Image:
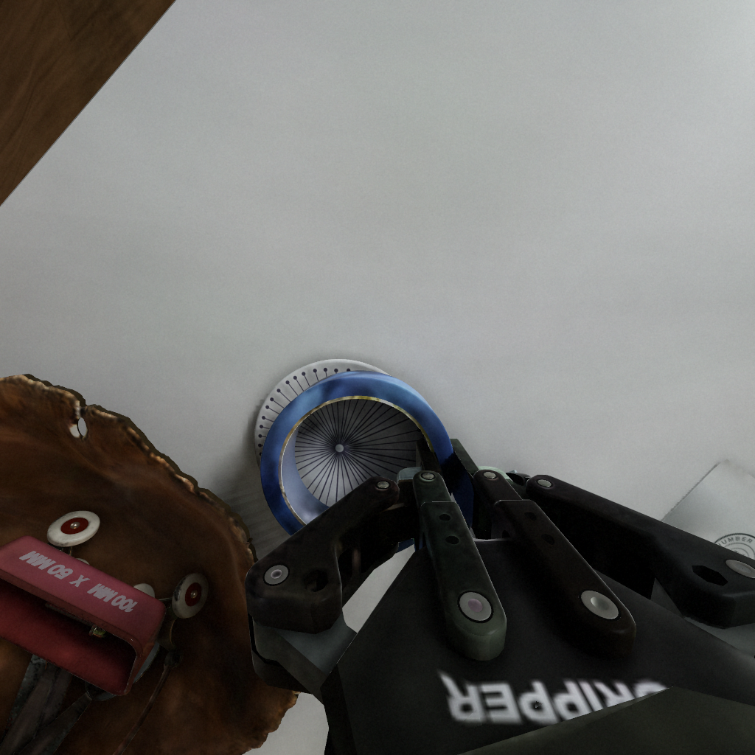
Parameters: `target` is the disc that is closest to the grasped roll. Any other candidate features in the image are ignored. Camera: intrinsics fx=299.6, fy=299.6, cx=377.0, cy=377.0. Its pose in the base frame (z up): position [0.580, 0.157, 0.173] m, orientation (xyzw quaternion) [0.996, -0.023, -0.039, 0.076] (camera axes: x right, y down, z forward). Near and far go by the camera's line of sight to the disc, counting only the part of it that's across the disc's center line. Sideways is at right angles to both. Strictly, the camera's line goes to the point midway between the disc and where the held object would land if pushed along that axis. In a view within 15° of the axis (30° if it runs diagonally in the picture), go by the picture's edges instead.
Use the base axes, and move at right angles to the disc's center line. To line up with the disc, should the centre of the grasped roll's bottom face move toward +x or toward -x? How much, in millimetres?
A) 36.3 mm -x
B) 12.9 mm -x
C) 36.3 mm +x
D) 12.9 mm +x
B
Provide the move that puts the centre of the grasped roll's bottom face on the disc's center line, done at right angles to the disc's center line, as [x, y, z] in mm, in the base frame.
[-12.9, 1.5, 0.0]
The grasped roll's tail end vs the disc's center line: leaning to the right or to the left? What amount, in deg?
4° right
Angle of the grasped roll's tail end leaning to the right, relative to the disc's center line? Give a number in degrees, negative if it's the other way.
4
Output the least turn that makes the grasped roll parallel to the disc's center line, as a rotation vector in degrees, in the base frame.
[0, -5, 0]
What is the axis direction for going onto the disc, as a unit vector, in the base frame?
[0.00, 0.00, -1.00]
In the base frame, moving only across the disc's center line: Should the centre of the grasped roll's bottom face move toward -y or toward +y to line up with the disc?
+y
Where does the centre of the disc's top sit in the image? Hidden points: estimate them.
(339, 448)
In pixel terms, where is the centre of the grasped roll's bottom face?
(360, 453)
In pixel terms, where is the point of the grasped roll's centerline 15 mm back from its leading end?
(358, 465)
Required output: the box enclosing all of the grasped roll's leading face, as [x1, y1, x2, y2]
[276, 370, 443, 530]
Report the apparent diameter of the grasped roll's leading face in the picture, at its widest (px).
168
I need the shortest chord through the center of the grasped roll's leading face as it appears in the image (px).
159
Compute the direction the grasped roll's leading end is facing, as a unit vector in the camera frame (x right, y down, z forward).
[-0.01, -0.15, 0.99]
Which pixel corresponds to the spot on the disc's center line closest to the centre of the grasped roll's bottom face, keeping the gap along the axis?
(337, 451)
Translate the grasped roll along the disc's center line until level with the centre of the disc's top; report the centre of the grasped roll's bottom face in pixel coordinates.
(361, 450)
